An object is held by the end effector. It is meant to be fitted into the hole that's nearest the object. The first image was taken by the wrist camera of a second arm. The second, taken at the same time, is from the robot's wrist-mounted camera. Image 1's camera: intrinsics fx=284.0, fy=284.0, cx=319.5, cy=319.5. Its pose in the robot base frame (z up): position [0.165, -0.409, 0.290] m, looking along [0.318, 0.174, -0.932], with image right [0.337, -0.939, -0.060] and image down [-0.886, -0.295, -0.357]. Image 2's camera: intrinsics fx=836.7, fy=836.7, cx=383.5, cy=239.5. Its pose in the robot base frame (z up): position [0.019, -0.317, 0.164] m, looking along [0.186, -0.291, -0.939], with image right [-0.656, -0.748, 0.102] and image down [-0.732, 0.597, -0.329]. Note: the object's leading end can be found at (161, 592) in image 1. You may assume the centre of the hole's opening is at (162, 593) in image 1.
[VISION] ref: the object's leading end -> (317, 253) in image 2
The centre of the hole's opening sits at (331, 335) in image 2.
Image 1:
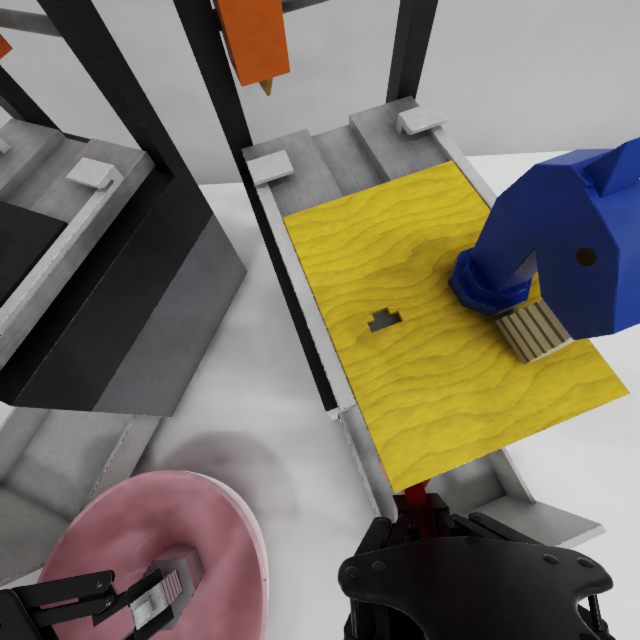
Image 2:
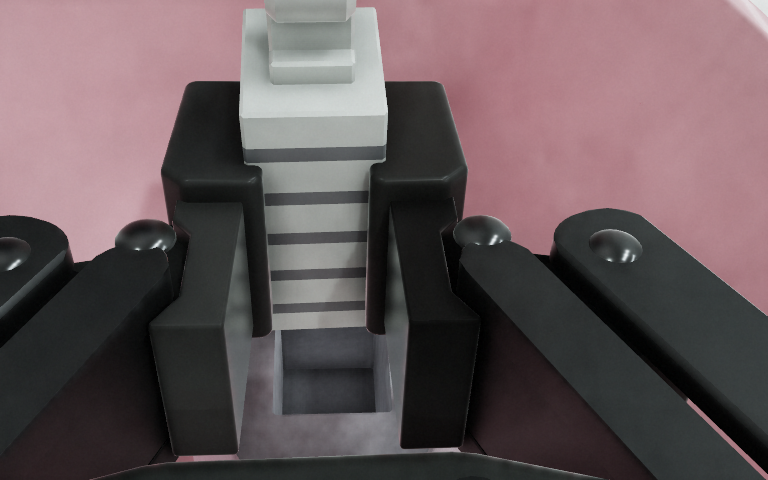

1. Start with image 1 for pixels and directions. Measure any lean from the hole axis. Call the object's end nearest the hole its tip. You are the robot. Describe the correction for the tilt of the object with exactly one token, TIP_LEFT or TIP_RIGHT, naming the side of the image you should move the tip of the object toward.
TIP_LEFT
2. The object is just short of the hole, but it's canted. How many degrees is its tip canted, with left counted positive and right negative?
-4°
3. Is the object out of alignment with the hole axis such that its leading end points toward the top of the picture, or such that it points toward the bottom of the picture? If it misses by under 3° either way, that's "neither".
neither
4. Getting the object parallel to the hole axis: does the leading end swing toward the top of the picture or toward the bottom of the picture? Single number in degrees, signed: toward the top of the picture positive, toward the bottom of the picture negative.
-1
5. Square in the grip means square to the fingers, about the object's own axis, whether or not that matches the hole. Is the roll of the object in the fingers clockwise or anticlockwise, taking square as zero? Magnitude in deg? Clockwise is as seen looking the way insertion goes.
Anticlockwise, 1°
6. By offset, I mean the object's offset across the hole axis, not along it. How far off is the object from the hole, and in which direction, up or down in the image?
2.6 mm up
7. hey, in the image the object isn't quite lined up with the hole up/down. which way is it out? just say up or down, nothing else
up
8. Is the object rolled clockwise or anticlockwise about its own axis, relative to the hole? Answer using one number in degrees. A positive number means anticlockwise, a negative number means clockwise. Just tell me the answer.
+1
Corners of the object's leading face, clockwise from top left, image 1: (141, 594), (175, 569), (182, 590), (147, 617)
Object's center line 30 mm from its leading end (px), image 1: (146, 607)
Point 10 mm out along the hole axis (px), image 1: (159, 597)
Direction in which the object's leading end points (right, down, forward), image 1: [-0.20, 0.53, 0.83]
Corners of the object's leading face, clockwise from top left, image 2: (263, 188), (364, 185), (377, 327), (262, 332)
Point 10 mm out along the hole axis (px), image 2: (332, 283)
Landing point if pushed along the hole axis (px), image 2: (317, 320)
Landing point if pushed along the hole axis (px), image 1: (165, 588)
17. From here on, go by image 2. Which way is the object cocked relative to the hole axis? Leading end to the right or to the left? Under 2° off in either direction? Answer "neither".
neither
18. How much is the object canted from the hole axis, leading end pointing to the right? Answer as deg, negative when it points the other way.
+1
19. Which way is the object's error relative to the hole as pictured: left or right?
Left
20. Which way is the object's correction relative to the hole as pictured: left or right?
Right
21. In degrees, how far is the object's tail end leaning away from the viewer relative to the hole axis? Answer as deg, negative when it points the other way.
-4
